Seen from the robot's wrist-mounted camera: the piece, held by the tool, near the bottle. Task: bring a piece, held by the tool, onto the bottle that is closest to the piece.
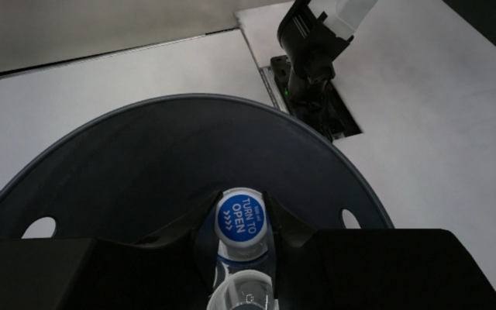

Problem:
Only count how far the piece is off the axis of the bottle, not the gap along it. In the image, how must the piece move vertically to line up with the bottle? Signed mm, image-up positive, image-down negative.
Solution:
+9 mm
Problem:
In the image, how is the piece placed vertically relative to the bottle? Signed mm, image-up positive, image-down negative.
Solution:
-9 mm
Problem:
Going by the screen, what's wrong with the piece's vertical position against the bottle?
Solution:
It's low
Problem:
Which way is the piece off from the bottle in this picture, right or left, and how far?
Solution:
Right, 3 mm
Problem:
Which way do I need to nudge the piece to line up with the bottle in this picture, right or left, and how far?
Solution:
Left, 3 mm
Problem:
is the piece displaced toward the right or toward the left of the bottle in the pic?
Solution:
toward the right
